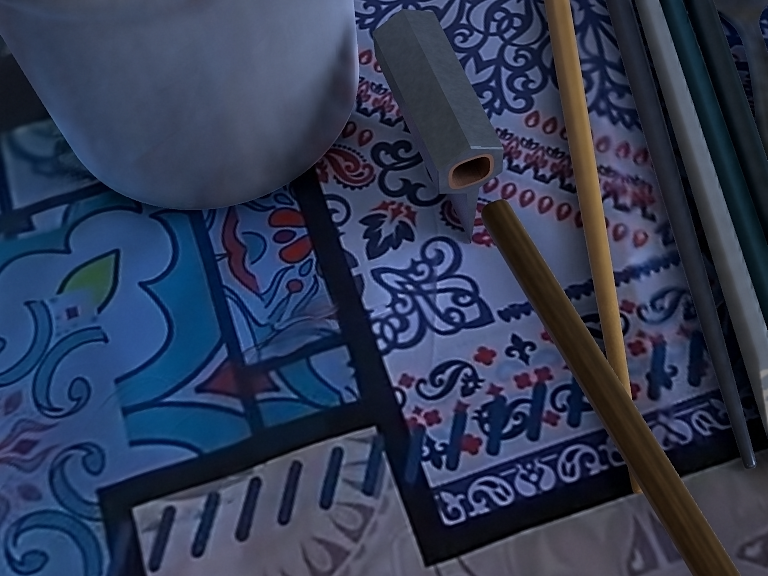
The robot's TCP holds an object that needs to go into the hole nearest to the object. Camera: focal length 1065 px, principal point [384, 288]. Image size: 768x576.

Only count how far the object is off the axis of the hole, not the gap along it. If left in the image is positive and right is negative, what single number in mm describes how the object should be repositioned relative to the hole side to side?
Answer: +0.8 mm
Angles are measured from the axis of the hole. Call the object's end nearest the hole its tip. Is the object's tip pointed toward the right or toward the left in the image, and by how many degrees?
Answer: Toward the left, 4.0°
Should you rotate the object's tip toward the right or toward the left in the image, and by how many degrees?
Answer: Toward the right, 4.0°
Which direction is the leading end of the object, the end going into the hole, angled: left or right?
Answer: left
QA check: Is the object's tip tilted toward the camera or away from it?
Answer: The tip is tilted 10.1° away from the camera.
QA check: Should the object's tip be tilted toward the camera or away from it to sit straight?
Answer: The tip should be tilted 10.1° toward the camera.
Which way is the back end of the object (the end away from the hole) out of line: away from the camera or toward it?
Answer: Toward it
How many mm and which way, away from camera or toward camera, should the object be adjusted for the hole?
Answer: 4.4 mm toward the camera.
